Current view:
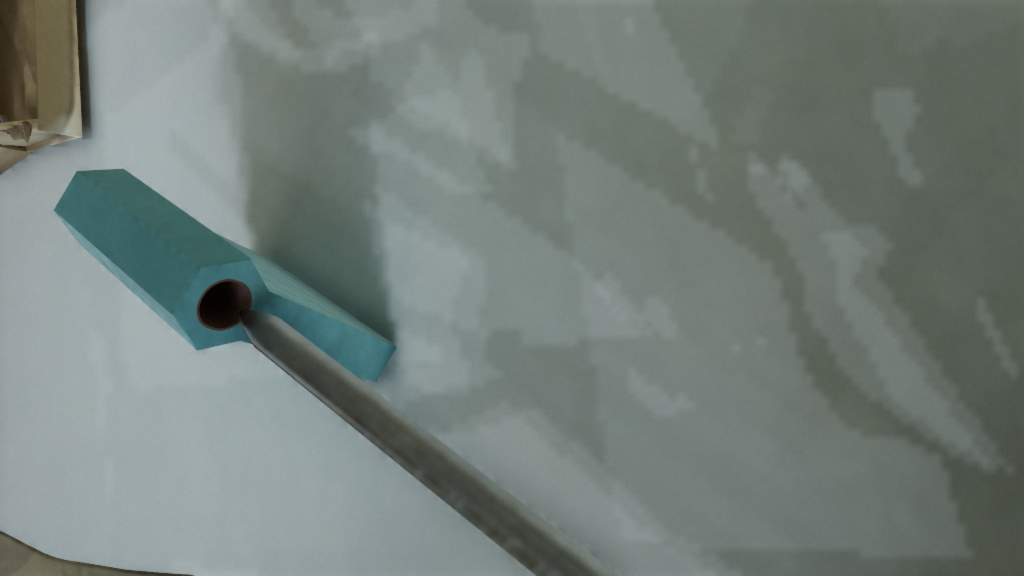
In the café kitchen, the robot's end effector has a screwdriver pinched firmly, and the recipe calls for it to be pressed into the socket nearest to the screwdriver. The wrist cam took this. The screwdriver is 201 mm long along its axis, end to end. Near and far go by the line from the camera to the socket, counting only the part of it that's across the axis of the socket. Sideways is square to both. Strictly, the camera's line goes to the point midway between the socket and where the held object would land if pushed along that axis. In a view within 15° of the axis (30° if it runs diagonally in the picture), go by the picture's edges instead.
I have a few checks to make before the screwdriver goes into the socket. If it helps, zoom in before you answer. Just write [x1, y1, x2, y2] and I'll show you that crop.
[170, 240, 330, 400]
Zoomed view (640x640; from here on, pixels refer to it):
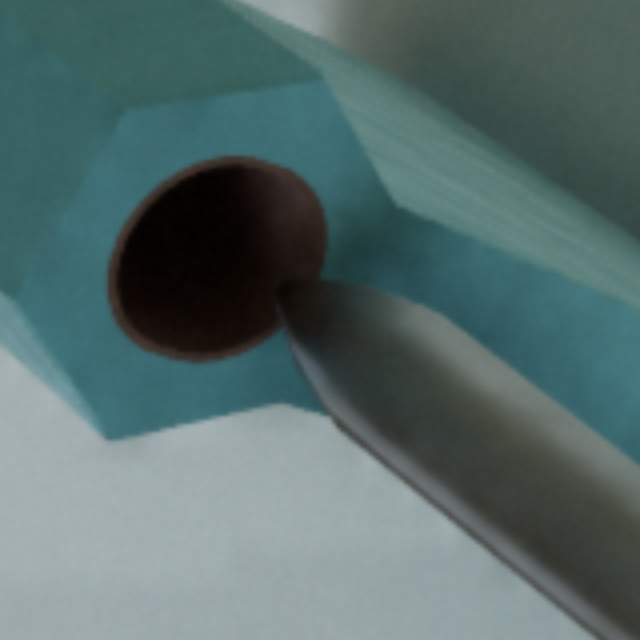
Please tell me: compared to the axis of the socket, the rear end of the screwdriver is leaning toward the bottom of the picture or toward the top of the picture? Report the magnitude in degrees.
0°
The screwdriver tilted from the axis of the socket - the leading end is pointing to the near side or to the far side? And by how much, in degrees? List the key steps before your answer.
If it were straight, the screwdriver would be seen about 40° from end-on
It's seen about 44° from end-on
Its rear end leans 44 - 40 = 4° to the far side, so its leading end points to the near side
=> Near side, 4°
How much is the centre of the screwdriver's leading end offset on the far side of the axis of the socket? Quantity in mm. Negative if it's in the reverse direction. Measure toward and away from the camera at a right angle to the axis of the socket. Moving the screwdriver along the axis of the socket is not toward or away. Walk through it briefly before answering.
Leading end at (290, 292), socket at (220, 260)
Gap along the axis ≈ 0.5 mm
Pushed straight in, it lands at (284, 287)
Its miss has a component of 66.4 px to the far side
Scale that way ≈ 19.05 px/mm
Offset = 66.4 / 19.05 = 3.5 mm
=> 3.5
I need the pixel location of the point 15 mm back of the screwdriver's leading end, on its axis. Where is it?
(499, 460)
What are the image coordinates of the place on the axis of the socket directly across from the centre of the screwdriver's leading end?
(225, 264)
